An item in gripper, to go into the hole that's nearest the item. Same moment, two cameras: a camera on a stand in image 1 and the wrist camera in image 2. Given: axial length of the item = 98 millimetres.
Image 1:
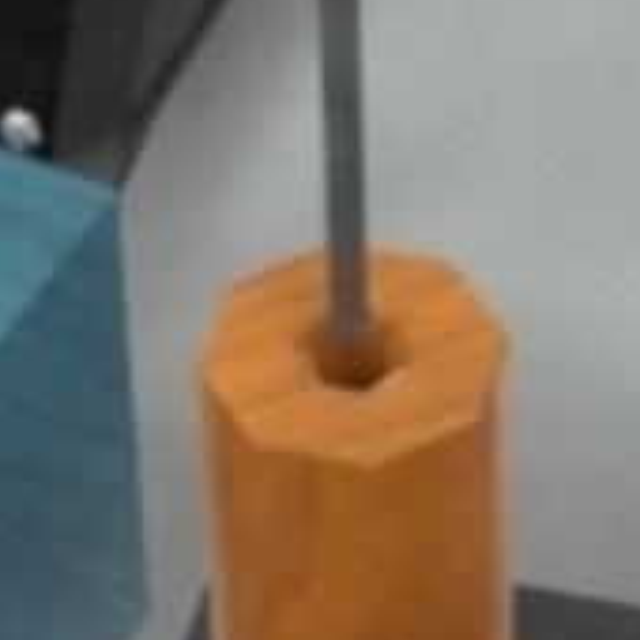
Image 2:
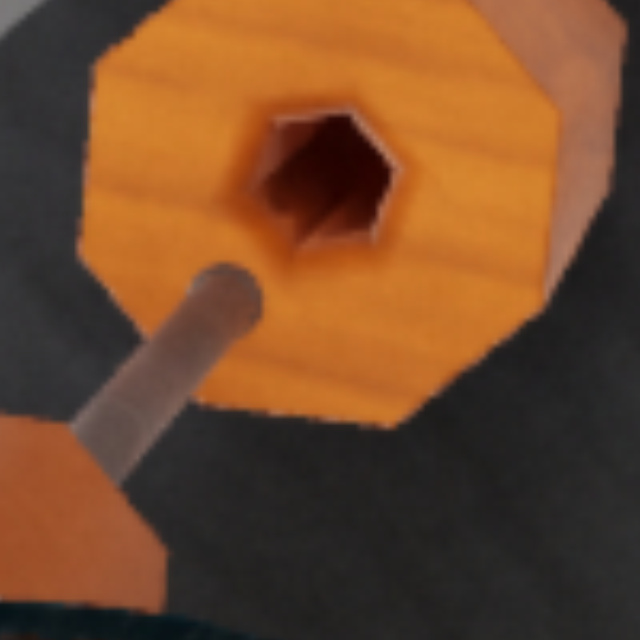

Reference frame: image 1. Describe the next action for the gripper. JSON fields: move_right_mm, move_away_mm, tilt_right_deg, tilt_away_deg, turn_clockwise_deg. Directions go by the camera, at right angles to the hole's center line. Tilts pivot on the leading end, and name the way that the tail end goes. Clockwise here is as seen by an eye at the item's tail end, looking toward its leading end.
{"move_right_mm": 0.2, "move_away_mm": 5.1, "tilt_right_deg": 0, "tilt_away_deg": 5, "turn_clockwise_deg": 0}
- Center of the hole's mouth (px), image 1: (352, 348)
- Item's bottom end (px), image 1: (349, 334)
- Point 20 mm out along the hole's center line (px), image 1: (345, 157)
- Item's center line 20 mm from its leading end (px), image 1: (344, 156)
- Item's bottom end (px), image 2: (232, 293)
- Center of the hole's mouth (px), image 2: (317, 184)
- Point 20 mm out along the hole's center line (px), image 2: (257, 243)
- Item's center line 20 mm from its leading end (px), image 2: (140, 401)
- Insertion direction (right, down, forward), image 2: [0.15, -0.11, 0.98]
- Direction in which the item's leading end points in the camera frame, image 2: [0.20, -0.19, 0.96]
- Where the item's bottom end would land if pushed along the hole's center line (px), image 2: (254, 271)
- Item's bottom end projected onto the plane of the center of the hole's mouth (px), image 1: (351, 398)
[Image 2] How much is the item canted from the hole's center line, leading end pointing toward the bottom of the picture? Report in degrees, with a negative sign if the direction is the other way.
-5
